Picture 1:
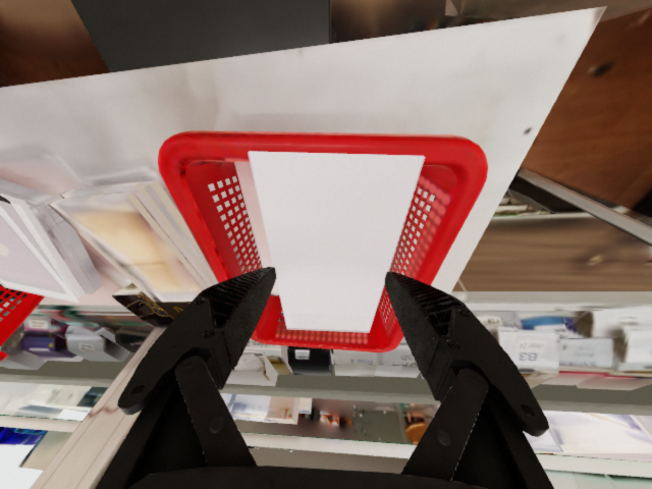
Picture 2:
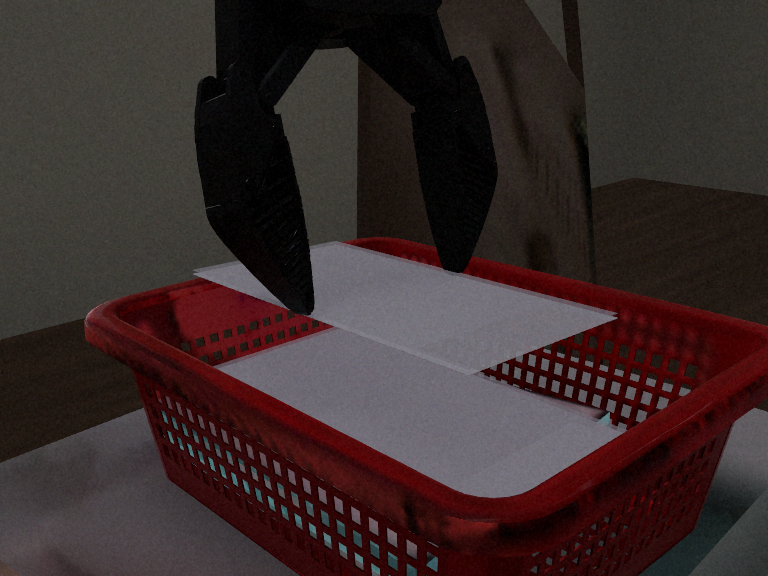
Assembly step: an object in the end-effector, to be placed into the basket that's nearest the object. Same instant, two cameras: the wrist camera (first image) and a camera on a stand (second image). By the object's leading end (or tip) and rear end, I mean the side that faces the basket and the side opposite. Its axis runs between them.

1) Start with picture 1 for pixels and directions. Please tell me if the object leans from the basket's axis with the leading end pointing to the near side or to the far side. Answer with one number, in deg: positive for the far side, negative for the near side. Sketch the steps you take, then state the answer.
If it were straight, the object would be seen about 48° from end-on
It's seen about 47° from end-on
Its rear end leans 48 - 47 = 1° to the near side, so its leading end points to the far side
Final answer: +1

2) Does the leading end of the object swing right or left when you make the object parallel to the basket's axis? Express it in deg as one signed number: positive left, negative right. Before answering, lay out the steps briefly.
Leading end at [330, 273]
10 mm back along its center line: [330, 283]
If it were straight, that would be at [329, 283]
The difference has a component of 0.3 px right
At about 1.34 px/mm, that's 0.3 / 1.34 = 0.2 mm
Its rear end leans asin(0.2 / 10) = 1° that way, so its leading end points left
Final answer: -1

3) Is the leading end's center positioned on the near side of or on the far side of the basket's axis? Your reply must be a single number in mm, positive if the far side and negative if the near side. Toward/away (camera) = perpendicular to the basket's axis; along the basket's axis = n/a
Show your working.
Picture 1: leading end at [330, 273], basket at [318, 289]
Picture 2: leading end at [385, 294], basket at [413, 325]
Let g be the gap along the axis, d the offset away from picture 1's camera, and s the offset to the right in picture 1
s ≈ 8.9 mm
In picture 1 it looks -13.5 mm out along the axis: 0.8 g + 0.6 d - 0.02 s = -13.5
In picture 2 it looks 13.4 mm out along the axis: 0.94 g - 0.26 d + 0.23 s = 13.4
Solving: g = 4.3 mm, d = -28.0 mm
Final answer: -28.0
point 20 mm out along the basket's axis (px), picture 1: [316, 309]
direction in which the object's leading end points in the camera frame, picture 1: [0.03, -0.62, 0.78]
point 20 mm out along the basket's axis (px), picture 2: [414, 278]
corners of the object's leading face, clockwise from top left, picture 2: [192, 274], [335, 244], [618, 318], [468, 375]
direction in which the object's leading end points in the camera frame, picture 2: [0.00, 0.96, 0.28]
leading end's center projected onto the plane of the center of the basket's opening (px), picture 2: [386, 303]
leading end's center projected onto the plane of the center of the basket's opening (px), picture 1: [330, 269]
